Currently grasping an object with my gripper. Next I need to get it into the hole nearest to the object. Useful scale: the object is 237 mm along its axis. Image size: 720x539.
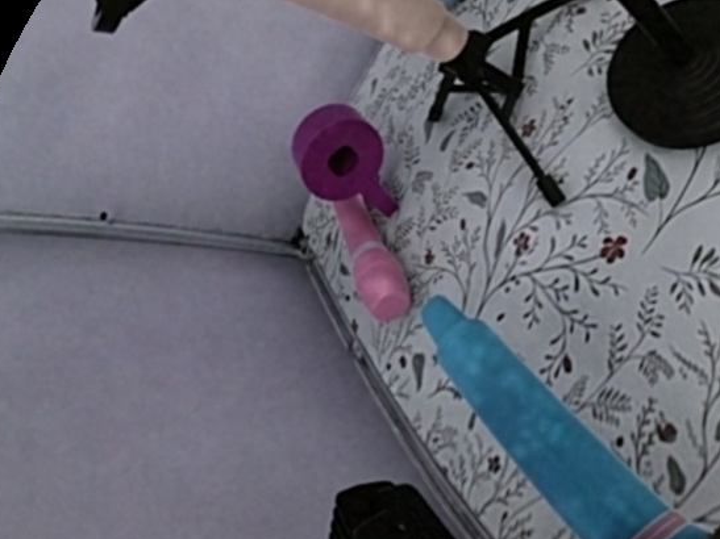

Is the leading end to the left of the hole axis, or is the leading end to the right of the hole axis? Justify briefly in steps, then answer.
Leading end at (433, 307), hole at (343, 161)
Gap along the axis ≈ 201.8 mm
Pushed straight in, it lands at (333, 165)
Its miss has a component of 10.8 px to the left
Scale that way ≈ 1.18 px/mm
Offset = 10.8 / 1.18 = 9.2 mm
Final answer: Left

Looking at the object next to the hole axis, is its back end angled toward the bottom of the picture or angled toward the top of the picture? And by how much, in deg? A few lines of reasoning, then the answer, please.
Leading end at (433, 307)
50 mm back along its center line: (477, 361)
If it were straight, that would be at (480, 367)
The difference has a component of 6.4 px toward the top of the picture
At about 1.09 px/mm, that's 6.4 / 1.09 = 5.9 mm
Its back end leans asin(5.9 / 50) = 7° that way, so its leading end points toward the bottom of the picture
Final answer: Up, 7°
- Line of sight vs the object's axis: 42°
